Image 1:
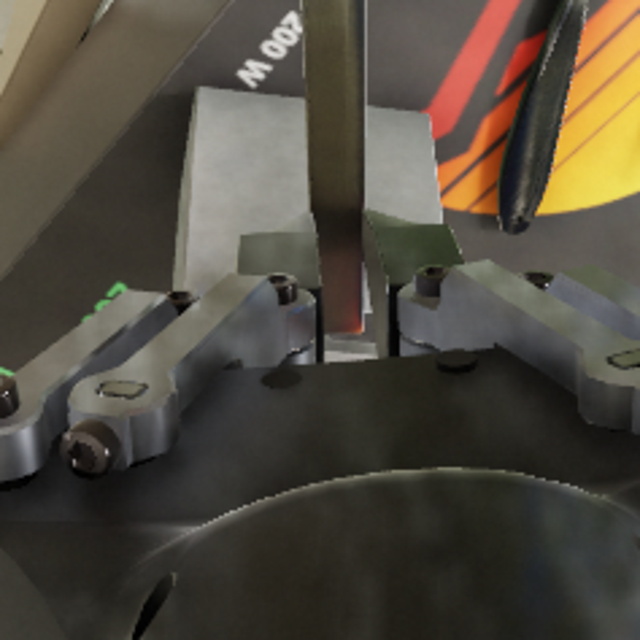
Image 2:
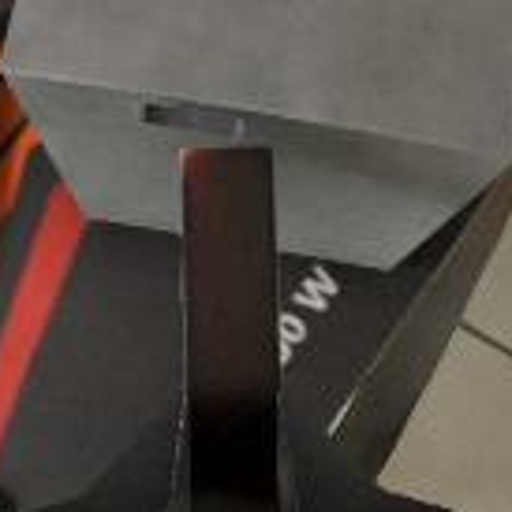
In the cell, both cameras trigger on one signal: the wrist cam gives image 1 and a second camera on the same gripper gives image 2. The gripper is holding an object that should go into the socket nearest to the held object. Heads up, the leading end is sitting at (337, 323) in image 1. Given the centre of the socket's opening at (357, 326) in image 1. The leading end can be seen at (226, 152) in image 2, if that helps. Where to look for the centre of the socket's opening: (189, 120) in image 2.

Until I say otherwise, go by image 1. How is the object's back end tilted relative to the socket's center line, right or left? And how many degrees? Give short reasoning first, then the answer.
Leading end at (337, 323)
50 mm back along its center line: (335, 145)
If it were straight, that would be at (391, 147)
The difference has a component of 54.1 px left
At about 5.72 px/mm, that's 54.1 / 5.72 = 9.5 mm
Its back end leans asin(9.5 / 50) = 11° that way, so its leading end points right
So: 11° left

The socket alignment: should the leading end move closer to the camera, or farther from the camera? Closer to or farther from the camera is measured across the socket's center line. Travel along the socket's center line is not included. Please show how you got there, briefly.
Image 1: leading end at (337, 323), socket at (357, 326)
Image 2: leading end at (226, 152), socket at (189, 120)
Let g be the gap along the axis, d the offset away from image 1's camera, and s the offset to the right in image 1
s ≈ -4.0 mm
In image 1 it looks -0.6 mm out along the axis: 0.64 g + 0.77 d + 0.01 s = -0.6
In image 2 it looks 2.7 mm out along the axis: 0.95 g + 0.3 d - 0.06 s = 2.7
Solving: g = 3.8 mm, d = -3.9 mm
So: Farther

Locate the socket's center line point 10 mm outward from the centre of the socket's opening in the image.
(367, 296)

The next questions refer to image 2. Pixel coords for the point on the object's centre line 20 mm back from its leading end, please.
(231, 331)

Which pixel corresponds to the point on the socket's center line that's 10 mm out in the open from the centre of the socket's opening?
(174, 203)

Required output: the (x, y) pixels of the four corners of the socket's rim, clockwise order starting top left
(136, 101), (242, 118), (239, 139), (141, 122)

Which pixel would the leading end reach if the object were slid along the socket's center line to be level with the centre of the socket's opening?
(232, 120)

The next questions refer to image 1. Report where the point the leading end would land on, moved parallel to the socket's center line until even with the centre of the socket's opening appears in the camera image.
(334, 335)

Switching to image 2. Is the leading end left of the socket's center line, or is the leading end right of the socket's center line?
Right

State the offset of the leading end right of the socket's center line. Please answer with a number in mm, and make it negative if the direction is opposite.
4.7
